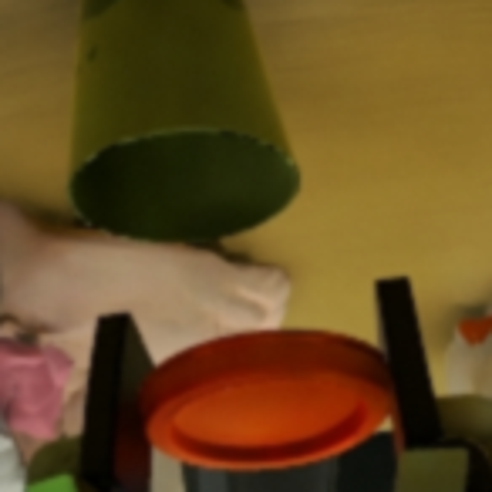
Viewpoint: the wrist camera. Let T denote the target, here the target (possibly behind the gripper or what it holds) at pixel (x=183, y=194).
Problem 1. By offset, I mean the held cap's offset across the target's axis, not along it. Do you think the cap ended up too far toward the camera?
No
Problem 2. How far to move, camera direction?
20.0 mm toward the camera.
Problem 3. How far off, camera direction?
20.0 mm too far from the camera.
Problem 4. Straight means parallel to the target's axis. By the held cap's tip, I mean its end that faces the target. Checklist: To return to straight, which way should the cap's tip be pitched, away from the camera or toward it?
The tip should be pitched 14° toward the camera.
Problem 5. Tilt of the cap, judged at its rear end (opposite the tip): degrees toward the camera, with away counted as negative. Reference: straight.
14°
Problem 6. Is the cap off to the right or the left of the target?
It's off to the right.
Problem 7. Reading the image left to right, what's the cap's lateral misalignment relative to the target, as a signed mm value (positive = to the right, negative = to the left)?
+13.8 mm
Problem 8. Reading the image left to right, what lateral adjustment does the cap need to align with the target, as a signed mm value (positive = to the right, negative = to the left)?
-13.8 mm
